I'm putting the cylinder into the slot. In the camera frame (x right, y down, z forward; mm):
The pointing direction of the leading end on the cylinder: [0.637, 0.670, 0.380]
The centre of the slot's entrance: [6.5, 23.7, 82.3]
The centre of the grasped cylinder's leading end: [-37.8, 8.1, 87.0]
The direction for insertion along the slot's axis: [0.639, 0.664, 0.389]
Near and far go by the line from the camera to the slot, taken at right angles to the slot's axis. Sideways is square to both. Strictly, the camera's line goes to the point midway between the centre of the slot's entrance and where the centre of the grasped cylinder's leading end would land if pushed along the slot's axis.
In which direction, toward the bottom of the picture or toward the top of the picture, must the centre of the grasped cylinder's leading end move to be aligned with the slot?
Up
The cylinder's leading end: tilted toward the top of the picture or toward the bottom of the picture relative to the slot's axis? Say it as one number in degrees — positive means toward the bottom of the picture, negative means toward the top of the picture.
0.5
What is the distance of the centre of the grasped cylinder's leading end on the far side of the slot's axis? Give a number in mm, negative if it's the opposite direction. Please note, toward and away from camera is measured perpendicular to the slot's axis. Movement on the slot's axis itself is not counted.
25.7
